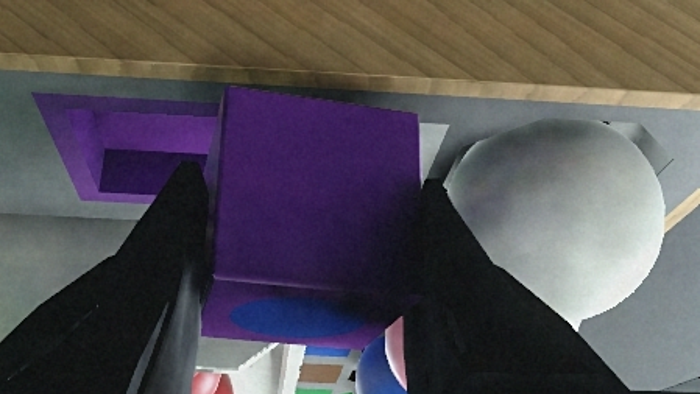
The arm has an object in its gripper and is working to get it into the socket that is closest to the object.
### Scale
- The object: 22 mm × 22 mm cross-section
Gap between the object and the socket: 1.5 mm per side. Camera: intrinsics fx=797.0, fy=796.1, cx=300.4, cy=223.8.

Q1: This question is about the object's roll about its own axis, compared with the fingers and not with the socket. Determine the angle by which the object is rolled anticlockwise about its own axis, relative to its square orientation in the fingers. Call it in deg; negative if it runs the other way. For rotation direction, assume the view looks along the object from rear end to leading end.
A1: -10
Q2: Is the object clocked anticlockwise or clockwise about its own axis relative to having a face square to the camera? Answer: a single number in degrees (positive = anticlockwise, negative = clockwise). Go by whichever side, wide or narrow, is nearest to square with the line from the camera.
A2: -12
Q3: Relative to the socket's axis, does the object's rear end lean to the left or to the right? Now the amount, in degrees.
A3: 0 deg
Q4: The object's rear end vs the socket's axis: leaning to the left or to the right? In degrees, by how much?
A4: 0 deg
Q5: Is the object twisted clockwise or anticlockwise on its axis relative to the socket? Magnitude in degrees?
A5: clockwise, 8 deg
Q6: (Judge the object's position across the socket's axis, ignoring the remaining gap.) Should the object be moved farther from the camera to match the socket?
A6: Yes
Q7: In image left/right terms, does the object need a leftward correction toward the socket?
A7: Yes
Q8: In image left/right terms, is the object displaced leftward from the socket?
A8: No
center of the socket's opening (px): [170, 159]
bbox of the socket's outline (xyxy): [65, 107, 259, 201]
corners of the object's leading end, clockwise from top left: [224, 81], [421, 110], [364, 193], [202, 173]
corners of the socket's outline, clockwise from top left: [65, 107], [259, 120], [255, 201], [96, 191]
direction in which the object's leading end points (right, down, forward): [0.03, -0.91, 0.40]
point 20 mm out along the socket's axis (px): [155, 288]
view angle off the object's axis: 60 deg
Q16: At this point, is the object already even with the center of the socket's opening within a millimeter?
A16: no
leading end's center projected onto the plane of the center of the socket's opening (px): [304, 94]
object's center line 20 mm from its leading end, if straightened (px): [297, 301]
